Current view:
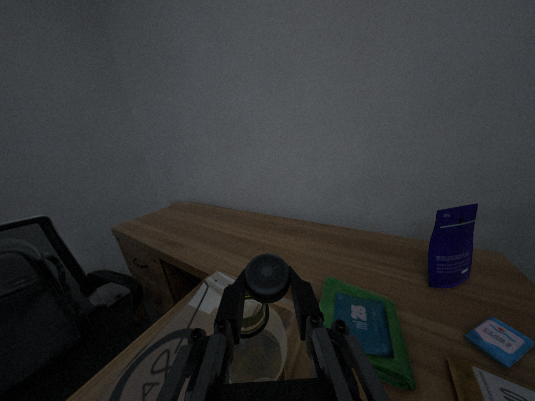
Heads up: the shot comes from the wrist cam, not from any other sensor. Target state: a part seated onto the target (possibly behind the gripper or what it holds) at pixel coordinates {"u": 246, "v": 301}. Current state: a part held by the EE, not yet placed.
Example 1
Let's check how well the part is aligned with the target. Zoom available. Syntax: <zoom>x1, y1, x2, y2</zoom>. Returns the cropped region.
<zoom>200, 210, 350, 360</zoom>
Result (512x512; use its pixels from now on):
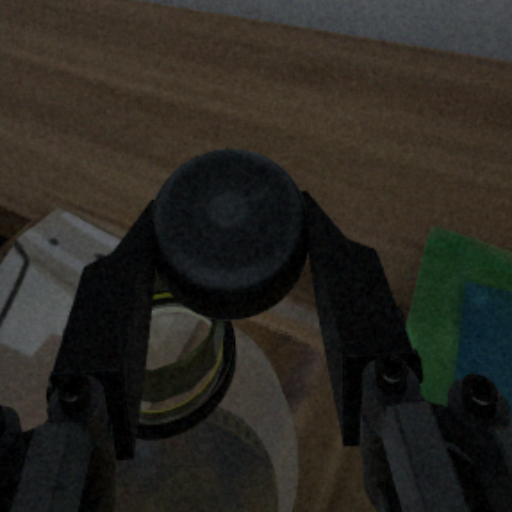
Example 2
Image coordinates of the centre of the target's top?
x=158, y=312
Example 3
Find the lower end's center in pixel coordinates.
x=230, y=237
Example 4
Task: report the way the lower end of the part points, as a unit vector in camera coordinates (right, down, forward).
[0.04, 0.80, 0.59]
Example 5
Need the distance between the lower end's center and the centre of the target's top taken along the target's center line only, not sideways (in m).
0.0231 m
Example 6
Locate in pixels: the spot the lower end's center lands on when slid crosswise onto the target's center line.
x=147, y=246
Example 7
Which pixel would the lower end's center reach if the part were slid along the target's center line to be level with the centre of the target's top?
x=236, y=302
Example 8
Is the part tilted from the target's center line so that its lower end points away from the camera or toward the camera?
away
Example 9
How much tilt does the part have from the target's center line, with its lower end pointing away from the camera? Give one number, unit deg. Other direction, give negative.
17
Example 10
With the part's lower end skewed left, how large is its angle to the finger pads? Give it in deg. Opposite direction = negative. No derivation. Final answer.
0
